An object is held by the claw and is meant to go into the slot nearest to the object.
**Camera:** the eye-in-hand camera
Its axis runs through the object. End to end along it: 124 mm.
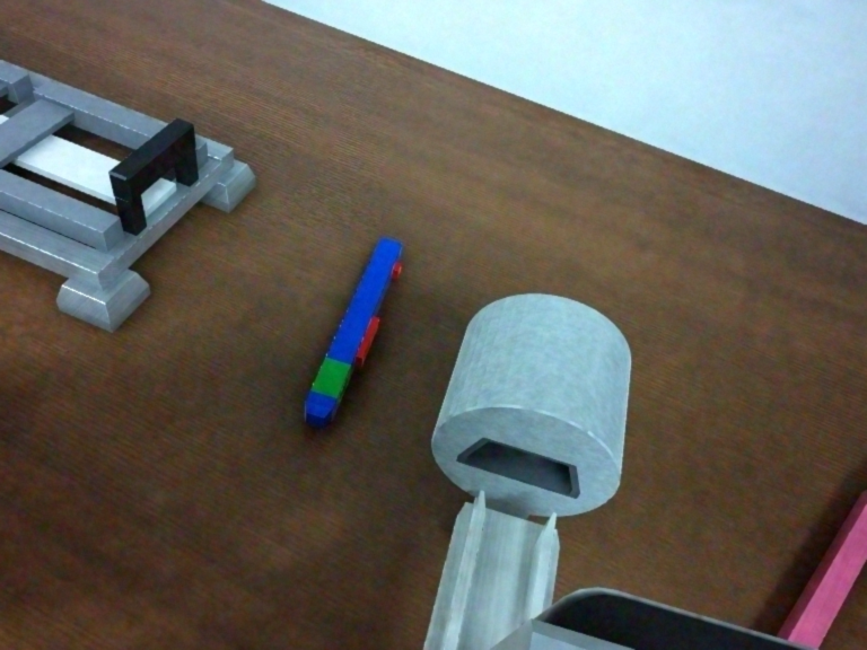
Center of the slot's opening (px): (522,466)
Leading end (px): (513,510)
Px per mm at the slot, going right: 3.5
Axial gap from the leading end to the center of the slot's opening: 12.5 mm
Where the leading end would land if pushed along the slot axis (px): (521,473)

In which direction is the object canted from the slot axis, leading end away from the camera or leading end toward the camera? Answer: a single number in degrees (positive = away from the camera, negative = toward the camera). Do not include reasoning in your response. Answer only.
-1

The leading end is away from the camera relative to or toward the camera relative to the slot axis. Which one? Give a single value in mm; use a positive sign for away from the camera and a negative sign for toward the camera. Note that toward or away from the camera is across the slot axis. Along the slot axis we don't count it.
3.8

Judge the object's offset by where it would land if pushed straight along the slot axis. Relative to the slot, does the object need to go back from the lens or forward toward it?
Forward toward the lens, 3.8 mm.

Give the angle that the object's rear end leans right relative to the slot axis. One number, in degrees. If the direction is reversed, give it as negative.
1

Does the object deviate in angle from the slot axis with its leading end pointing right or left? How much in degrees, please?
Left, 1°
